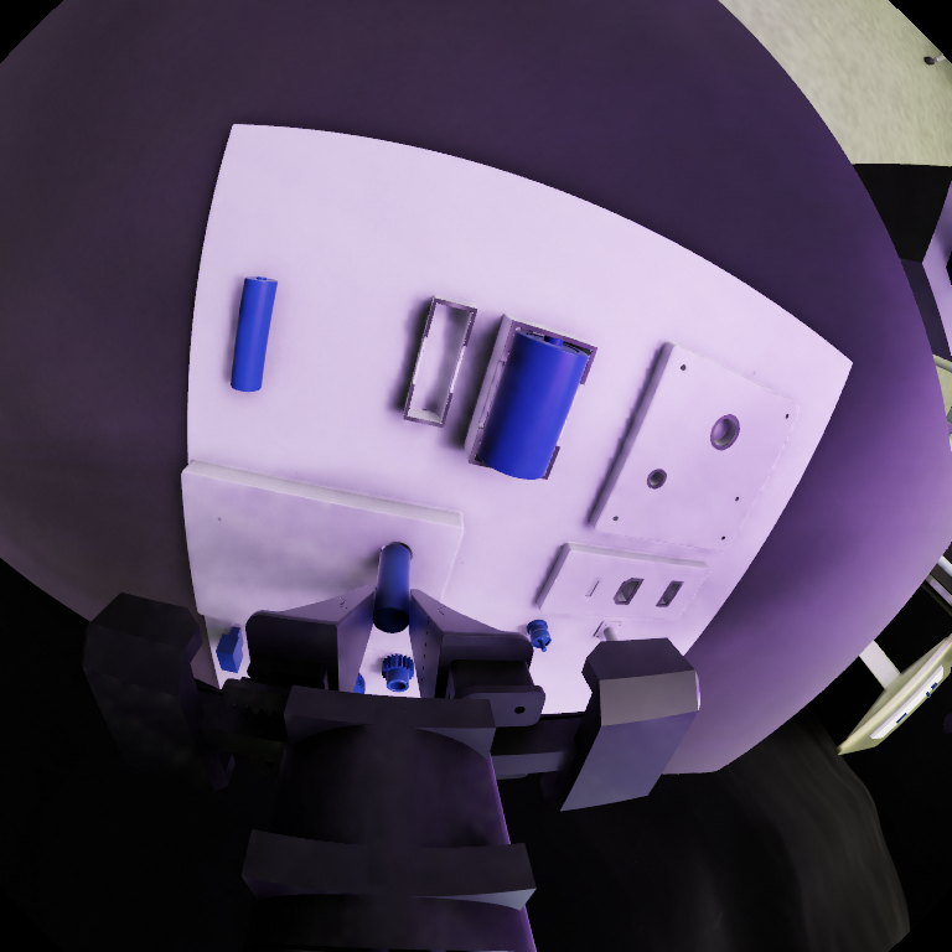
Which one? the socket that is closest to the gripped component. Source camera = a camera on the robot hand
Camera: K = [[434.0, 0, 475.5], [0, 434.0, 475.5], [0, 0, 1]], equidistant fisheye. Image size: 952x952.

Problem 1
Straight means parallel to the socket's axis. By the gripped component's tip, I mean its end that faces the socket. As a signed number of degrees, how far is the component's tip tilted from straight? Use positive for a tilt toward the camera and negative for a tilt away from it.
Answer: -4°
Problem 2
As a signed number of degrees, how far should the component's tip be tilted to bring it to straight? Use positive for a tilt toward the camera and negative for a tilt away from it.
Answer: +4°
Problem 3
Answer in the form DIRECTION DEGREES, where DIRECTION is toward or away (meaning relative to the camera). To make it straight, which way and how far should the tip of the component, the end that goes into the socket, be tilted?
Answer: toward 4
